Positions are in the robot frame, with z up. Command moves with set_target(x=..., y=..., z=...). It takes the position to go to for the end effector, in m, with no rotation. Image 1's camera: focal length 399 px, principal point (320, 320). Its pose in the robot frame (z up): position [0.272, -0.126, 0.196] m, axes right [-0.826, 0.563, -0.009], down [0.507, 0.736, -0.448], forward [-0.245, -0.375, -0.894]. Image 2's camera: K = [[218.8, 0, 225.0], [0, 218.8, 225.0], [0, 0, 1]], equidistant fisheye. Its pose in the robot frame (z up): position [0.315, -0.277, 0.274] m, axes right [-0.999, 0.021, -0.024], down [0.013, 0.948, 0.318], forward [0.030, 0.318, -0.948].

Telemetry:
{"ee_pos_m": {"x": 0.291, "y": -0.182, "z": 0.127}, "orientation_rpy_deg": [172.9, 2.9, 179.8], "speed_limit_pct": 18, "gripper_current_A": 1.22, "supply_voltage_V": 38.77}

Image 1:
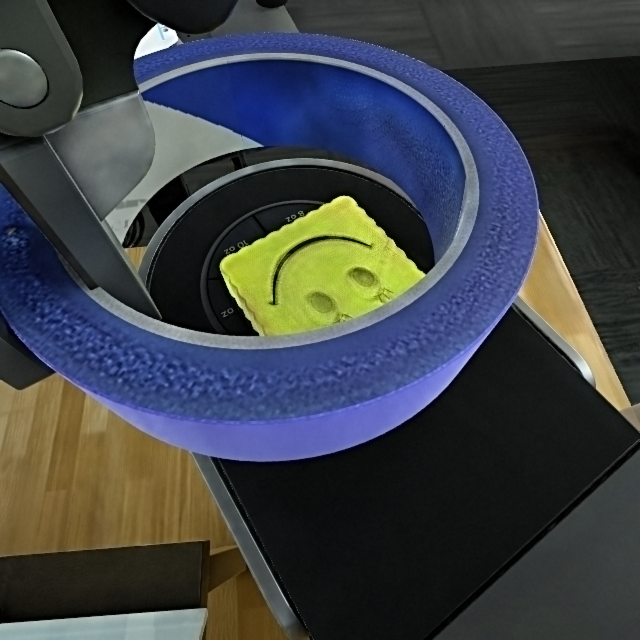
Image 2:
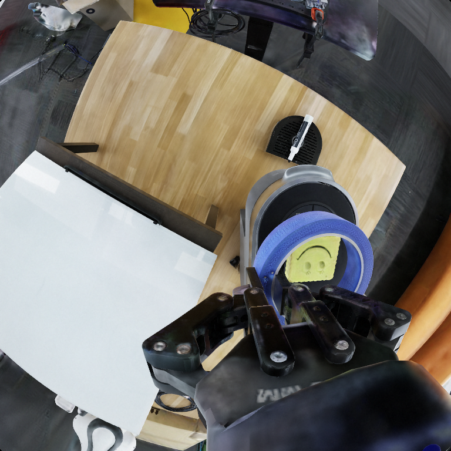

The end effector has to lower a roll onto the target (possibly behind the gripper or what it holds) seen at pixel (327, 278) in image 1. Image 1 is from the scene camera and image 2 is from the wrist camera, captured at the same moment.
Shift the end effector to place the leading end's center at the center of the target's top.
set_target(x=0.278, y=-0.179, z=0.105)
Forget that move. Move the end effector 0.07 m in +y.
set_target(x=0.291, y=-0.112, z=0.127)
